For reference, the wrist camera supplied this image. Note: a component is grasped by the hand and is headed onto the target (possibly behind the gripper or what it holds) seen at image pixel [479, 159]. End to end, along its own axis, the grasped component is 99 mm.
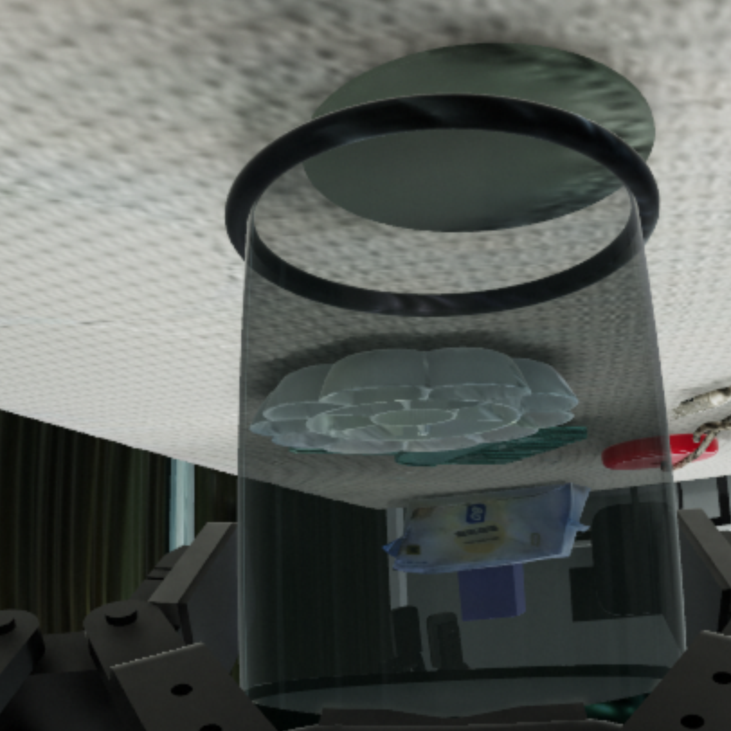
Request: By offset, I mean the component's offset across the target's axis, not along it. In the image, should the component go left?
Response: No

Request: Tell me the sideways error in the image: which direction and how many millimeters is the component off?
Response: Left, 9.3 mm

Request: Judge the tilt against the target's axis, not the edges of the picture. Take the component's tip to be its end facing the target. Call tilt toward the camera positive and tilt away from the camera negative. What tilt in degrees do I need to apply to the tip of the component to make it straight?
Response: +3°

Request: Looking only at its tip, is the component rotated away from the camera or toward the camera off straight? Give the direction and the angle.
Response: Away from the camera, 3°
